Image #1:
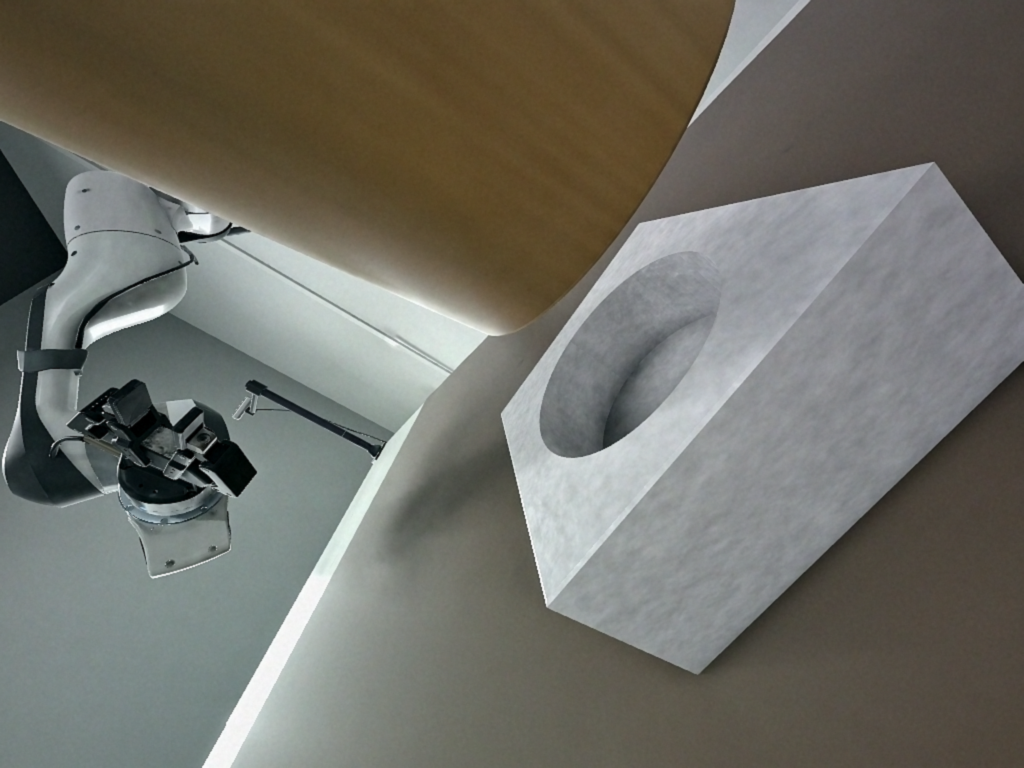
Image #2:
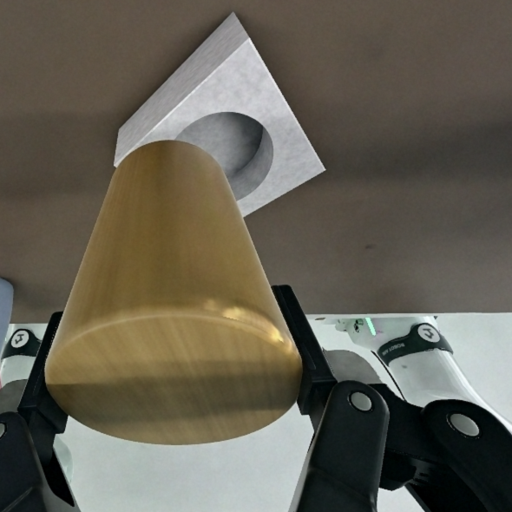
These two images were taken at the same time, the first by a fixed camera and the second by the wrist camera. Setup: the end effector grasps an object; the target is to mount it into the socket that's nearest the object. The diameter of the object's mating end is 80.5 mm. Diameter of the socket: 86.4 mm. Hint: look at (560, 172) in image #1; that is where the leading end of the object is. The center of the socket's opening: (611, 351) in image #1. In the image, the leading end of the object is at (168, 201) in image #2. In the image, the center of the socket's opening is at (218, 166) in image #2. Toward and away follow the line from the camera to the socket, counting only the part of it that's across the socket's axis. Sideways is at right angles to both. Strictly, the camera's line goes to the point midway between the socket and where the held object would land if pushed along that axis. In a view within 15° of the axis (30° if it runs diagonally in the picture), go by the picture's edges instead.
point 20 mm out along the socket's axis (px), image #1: (569, 320)
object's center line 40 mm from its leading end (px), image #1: (384, 45)
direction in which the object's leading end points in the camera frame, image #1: [0.85, 0.33, 0.42]
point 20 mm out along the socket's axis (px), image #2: (221, 181)
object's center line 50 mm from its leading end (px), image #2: (169, 245)
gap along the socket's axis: 53.7 mm
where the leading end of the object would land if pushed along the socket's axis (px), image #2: (166, 155)
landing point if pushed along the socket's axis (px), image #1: (717, 309)
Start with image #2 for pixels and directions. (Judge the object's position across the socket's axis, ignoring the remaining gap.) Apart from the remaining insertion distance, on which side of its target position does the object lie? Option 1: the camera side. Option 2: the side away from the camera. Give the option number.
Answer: 1
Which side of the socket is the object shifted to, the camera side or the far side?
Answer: The camera side, 18.1 mm.
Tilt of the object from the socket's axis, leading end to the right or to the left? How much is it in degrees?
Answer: left, 1.3 degrees
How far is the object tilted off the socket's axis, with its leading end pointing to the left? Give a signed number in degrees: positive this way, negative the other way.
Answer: 1.3
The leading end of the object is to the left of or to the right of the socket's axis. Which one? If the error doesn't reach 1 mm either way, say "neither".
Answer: left
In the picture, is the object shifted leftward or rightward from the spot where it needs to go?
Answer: It's shifted leftward.
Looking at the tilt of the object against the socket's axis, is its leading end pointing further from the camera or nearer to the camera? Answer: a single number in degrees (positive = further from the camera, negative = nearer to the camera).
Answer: 13.5
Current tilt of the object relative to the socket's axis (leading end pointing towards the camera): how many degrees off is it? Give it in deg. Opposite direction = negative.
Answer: -13.5
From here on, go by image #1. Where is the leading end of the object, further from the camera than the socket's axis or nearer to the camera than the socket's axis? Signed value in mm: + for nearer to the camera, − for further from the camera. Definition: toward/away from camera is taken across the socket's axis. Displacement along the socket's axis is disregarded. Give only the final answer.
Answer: 31.9
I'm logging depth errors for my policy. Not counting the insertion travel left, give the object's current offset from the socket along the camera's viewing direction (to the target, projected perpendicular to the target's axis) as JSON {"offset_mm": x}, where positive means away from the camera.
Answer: {"offset_mm": -31.9}
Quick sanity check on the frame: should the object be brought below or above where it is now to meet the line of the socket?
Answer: Below
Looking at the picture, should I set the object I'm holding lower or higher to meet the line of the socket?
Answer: lower
